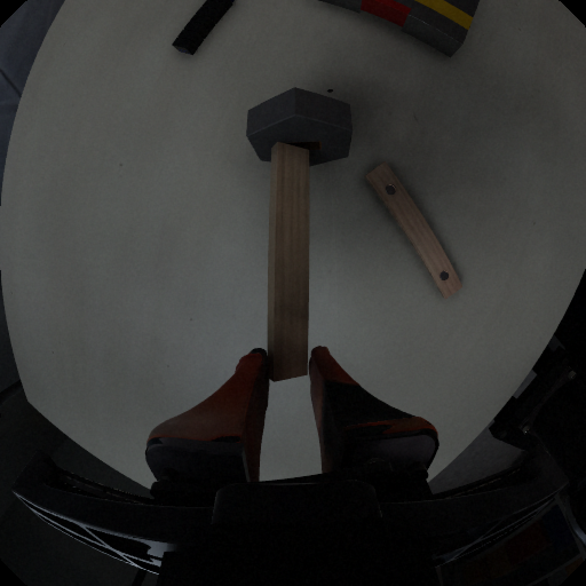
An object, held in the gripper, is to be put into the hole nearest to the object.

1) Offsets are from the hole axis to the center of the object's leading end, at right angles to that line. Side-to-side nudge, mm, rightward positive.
5 mm
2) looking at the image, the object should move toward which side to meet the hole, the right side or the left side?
the right side
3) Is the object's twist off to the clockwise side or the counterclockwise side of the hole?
clockwise
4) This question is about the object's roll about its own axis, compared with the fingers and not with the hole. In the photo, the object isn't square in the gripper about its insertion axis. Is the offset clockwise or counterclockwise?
Clockwise
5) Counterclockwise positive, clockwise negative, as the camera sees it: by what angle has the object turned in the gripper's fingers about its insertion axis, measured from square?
-26°
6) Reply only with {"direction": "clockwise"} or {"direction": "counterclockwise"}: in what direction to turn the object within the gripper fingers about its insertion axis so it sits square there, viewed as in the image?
{"direction": "counterclockwise"}
